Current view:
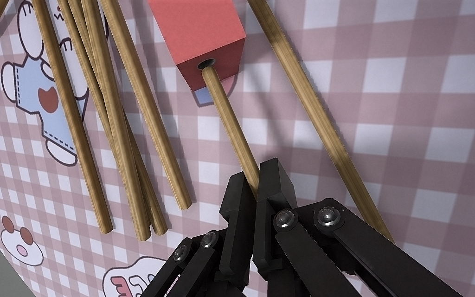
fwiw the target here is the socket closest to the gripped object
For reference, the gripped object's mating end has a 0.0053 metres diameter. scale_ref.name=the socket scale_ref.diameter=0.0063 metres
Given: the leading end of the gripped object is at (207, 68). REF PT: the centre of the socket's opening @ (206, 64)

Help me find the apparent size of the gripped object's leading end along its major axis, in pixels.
14 px
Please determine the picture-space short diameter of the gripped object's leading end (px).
5 px
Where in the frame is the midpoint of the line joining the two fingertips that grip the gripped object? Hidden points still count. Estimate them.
(262, 176)
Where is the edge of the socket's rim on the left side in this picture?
(197, 67)
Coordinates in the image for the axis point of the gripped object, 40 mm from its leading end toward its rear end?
(250, 169)
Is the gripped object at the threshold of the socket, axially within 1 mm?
yes
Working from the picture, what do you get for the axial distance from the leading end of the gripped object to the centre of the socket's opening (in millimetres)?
0 mm
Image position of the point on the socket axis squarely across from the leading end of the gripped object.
(206, 64)
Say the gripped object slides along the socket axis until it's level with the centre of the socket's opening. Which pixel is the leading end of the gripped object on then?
(206, 67)
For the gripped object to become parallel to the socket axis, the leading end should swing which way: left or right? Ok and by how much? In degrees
right, 0.4°
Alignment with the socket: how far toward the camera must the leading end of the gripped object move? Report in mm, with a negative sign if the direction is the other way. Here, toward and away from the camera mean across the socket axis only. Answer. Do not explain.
+3
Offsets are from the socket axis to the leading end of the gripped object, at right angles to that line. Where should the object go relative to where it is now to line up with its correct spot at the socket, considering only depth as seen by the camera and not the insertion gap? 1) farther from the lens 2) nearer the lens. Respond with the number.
2
